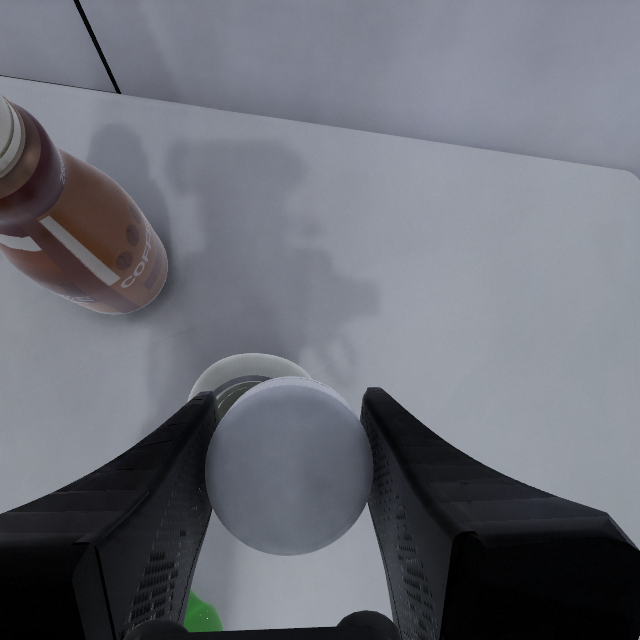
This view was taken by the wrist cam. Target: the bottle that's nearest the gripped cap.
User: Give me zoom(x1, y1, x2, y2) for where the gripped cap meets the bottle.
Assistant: zoom(150, 310, 440, 600)
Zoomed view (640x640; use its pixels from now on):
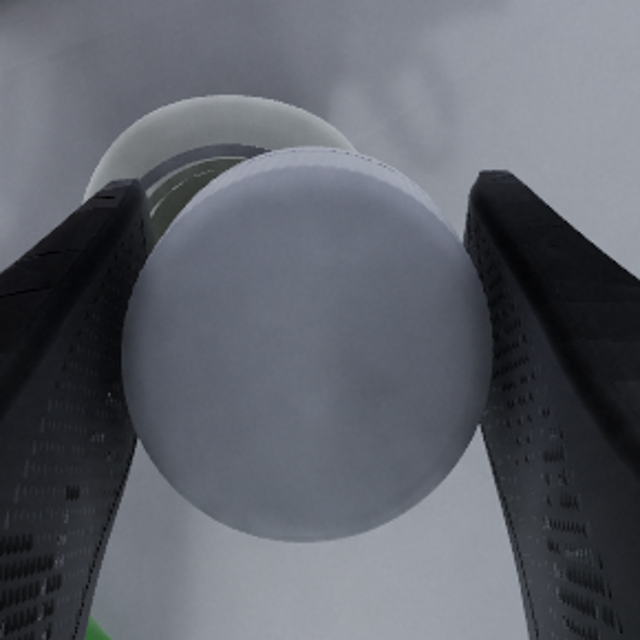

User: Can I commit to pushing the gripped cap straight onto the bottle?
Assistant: No. Tilt the gripped cap's tail end 5° to the right and 7° toward the top of the picture, pivoting on its leading end. Move the gripped cap 10.2 mm to the left and 3.3 mm toward the top of the picture. Then slide it straight on.
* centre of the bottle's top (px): [226, 272]
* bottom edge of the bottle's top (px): [223, 408]
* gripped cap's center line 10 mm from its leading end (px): [310, 334]
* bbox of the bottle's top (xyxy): [94, 142, 355, 408]
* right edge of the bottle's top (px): [355, 271]

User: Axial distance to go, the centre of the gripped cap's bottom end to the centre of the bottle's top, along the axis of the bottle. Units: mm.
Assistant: Can't tell exactly from nearly end-on: roughly 1 to 15 mm. A side view would settle it.
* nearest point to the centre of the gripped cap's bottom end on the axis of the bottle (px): [225, 282]
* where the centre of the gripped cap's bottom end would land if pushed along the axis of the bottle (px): [305, 298]
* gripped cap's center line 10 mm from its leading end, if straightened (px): [317, 323]
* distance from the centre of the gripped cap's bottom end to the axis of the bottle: 10.8 mm
